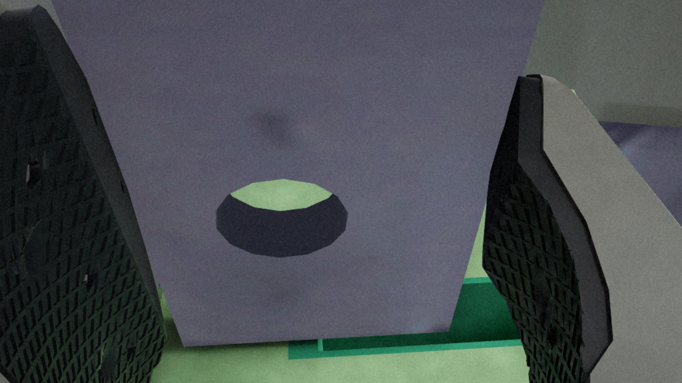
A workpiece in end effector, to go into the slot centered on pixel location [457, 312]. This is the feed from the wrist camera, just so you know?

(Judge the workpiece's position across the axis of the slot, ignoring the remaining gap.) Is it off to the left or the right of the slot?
left
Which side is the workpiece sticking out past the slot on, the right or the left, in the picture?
left
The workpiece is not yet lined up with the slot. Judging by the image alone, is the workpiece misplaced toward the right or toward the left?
Toward the left
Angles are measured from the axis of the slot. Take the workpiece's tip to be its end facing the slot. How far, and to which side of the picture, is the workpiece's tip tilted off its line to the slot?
2° to the left
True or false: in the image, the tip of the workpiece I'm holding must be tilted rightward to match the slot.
True
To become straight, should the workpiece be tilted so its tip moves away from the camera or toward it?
It should be tilted so its tip moves toward the camera.
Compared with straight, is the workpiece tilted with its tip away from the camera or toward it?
It's tilted with its tip away from the camera.
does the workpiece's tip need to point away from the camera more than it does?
no
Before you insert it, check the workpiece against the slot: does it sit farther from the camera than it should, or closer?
Closer
